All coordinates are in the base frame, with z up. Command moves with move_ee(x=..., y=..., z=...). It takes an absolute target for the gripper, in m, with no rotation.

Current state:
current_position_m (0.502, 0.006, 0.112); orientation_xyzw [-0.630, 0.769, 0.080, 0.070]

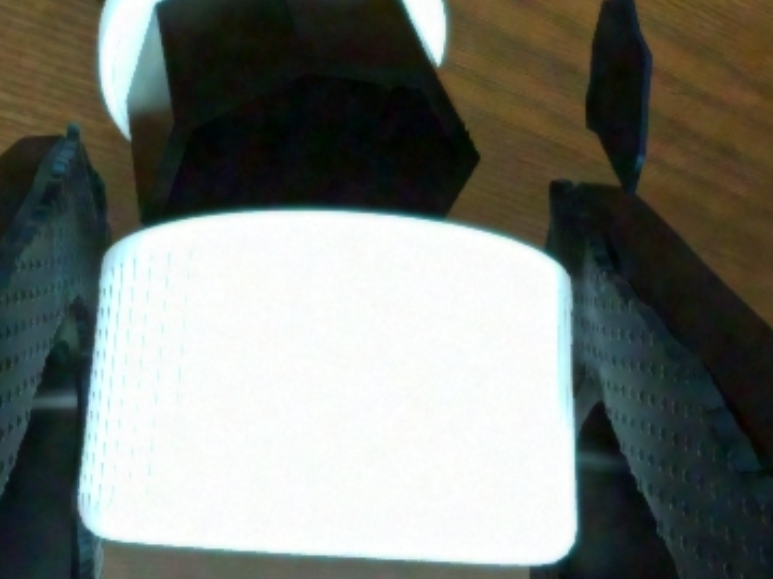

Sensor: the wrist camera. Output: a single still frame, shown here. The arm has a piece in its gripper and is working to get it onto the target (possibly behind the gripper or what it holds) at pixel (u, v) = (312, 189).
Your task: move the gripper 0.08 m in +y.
move_ee(x=0.502, y=0.086, z=0.112)
